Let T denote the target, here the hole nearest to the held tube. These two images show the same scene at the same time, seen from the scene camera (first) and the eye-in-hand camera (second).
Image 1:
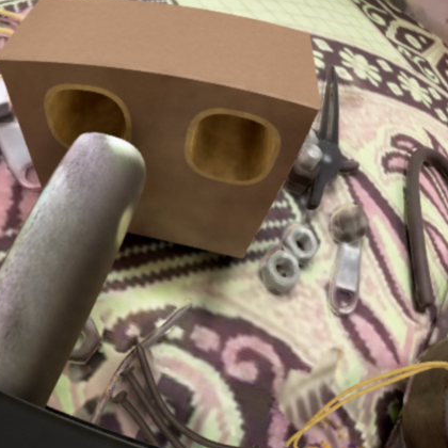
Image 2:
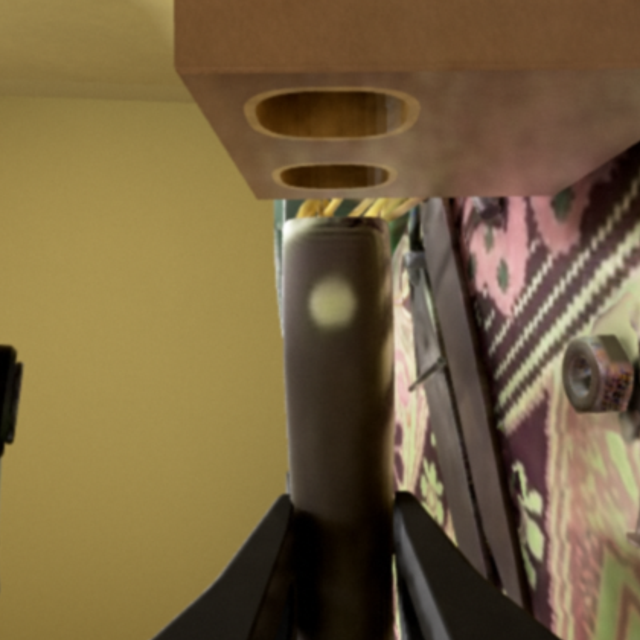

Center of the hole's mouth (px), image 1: (87, 123)
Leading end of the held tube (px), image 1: (112, 161)
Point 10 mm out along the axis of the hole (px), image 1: (74, 157)
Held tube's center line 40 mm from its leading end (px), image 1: (24, 340)
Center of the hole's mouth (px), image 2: (334, 177)
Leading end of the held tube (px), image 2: (335, 218)
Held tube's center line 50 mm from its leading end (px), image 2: (342, 497)
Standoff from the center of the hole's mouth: 9 mm
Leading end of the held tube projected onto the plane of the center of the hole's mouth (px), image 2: (335, 165)
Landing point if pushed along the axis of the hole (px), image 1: (123, 129)

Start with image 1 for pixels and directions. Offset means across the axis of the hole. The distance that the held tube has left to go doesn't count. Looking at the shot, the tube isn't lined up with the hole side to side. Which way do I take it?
Left

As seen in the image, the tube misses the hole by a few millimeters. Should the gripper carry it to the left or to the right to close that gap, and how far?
To the left, 8 mm

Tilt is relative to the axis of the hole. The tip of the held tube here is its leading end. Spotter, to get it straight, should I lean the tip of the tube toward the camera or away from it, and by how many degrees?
Away from the camera, 3°

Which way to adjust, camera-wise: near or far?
Far.

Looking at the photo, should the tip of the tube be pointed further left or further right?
It should be pointed further left.

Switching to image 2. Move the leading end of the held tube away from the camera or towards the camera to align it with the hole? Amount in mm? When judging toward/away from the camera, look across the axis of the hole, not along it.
Away, 8 mm
